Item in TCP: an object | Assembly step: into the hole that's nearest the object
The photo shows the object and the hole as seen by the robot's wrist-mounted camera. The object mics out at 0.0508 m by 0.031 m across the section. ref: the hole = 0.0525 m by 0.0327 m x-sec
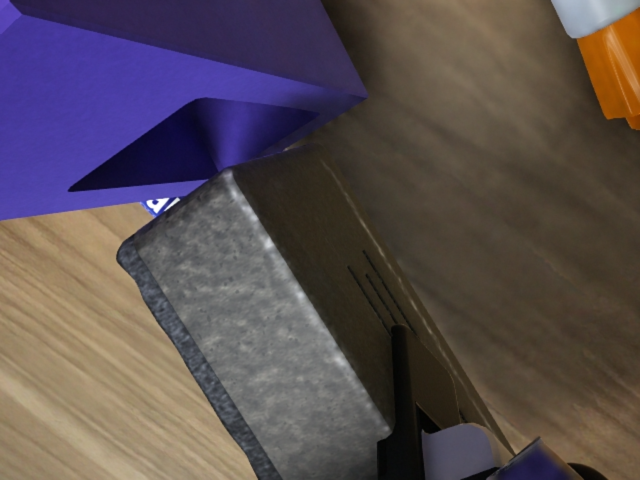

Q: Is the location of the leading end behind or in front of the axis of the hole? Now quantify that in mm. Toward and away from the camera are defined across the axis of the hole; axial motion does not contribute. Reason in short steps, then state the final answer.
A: Leading end at (228, 185), hole at (211, 147)
Gap along the axis ≈ 7.6 mm
Pushed straight in, it lands at (212, 153)
Its miss has a component of 6.1 px away from the viewer
Scale that way ≈ 1.23 px/mm
Offset = 6.1 / 1.23 = 5.0 mm
Final answer: Behind, 5.0 mm
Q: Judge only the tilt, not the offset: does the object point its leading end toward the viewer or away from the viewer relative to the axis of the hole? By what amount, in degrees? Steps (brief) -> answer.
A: Leading end at (228, 185)
50 mm back along its center line: (354, 385)
If it were straight, that would be at (335, 400)
The difference has a component of 3.4 px away from the viewer
At about 0.98 px/mm, that's 3.4 / 0.98 = 3.5 mm
Its tail end leans asin(3.5 / 50) = 4° that way, so its leading end points toward the viewer
Final answer: Toward, 4°
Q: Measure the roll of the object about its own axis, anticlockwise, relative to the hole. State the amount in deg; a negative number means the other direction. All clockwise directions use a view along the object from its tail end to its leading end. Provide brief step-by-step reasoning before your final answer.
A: Across its leading end, its midline runs from (179, 220) to (282, 148)
Matched to the hole, that would run from (179, 219) to (282, 148)
So it's rolled about 0°
Final answer: 0
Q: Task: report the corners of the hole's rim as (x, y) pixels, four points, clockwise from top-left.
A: (60, 193), (199, 94), (324, 112), (219, 178)
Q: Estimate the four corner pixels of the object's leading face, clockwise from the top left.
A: (108, 247), (226, 162), (320, 138), (230, 200)
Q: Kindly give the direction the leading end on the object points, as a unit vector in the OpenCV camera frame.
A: [-0.53, -0.85, -0.04]
